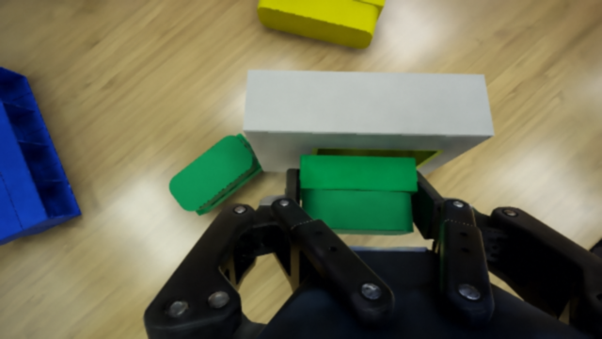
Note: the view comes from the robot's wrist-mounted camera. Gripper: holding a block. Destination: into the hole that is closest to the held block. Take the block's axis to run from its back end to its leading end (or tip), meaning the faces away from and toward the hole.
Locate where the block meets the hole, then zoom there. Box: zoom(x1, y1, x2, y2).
zoom(180, 59, 460, 339)
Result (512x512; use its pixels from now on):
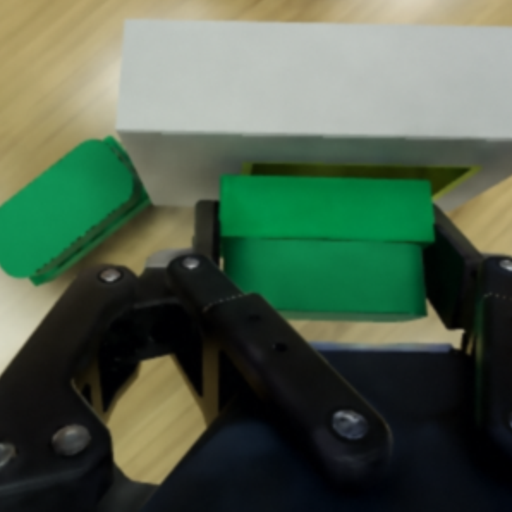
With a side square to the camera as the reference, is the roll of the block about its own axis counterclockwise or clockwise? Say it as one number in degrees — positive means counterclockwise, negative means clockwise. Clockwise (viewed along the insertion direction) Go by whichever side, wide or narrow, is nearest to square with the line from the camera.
-11
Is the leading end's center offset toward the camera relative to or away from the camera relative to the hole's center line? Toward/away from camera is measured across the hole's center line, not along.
toward
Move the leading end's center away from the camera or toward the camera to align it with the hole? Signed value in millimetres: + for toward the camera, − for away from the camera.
-8
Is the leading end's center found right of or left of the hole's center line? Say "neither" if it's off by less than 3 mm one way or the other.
left
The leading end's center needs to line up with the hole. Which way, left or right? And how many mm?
11 mm right
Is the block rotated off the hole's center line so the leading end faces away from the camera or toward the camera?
away
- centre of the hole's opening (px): [348, 183]
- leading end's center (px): [316, 193]
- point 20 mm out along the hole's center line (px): [351, 241]
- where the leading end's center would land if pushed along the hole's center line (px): [315, 177]
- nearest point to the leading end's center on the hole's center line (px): [349, 198]
